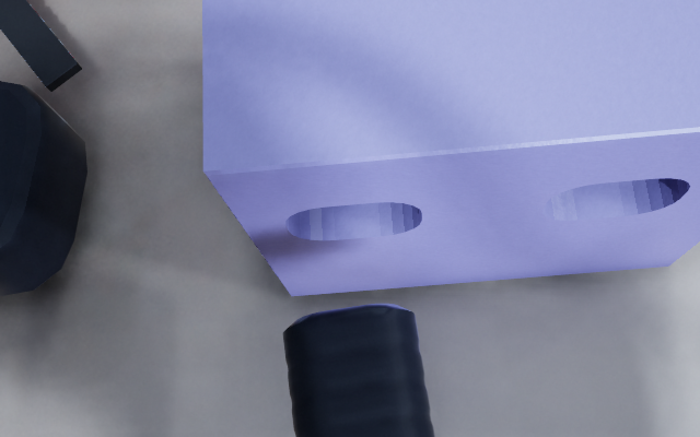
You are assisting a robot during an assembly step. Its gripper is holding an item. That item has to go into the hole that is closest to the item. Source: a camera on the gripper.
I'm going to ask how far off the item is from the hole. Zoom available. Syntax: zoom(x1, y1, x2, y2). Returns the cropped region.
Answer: zoom(170, 80, 520, 430)
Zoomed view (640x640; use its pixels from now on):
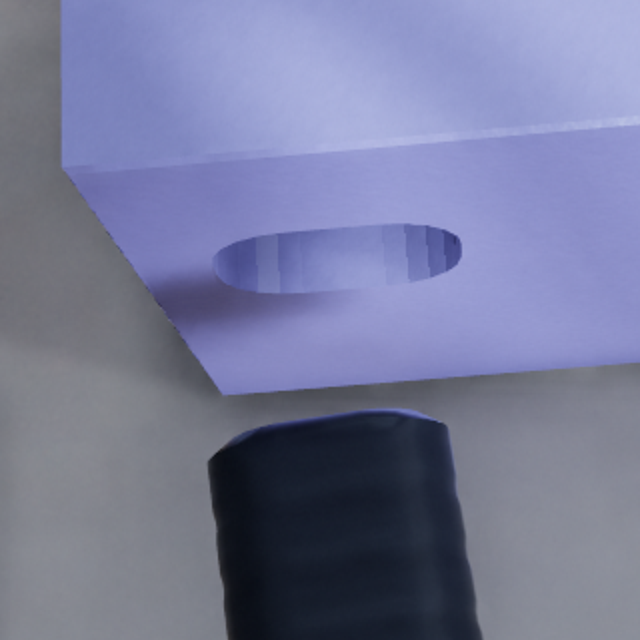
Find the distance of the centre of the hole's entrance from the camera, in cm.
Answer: 16.9 cm
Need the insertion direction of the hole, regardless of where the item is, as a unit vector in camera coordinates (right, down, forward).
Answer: [-0.06, -0.95, 0.32]
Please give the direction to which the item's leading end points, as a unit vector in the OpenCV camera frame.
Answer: [-0.14, -0.91, 0.38]
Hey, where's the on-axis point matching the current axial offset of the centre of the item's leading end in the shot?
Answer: (349, 425)
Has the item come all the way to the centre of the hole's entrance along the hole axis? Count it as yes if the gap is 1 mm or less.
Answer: no
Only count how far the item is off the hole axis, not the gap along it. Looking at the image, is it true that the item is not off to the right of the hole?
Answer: Yes
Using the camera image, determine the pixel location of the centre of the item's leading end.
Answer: (326, 437)
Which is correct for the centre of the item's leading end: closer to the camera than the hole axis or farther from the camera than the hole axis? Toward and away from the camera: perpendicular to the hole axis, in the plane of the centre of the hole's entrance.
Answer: farther
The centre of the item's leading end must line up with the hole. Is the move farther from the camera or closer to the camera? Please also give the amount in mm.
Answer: closer, 6 mm
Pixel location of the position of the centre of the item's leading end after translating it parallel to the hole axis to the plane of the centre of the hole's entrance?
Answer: (316, 277)
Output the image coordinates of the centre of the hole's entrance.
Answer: (338, 261)
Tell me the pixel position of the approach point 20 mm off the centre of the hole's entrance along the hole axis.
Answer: (349, 423)
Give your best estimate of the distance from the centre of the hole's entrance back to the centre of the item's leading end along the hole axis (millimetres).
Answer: 20 mm
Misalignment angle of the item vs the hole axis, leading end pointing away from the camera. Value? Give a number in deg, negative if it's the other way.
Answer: +4
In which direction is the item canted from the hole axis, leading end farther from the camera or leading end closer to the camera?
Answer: farther
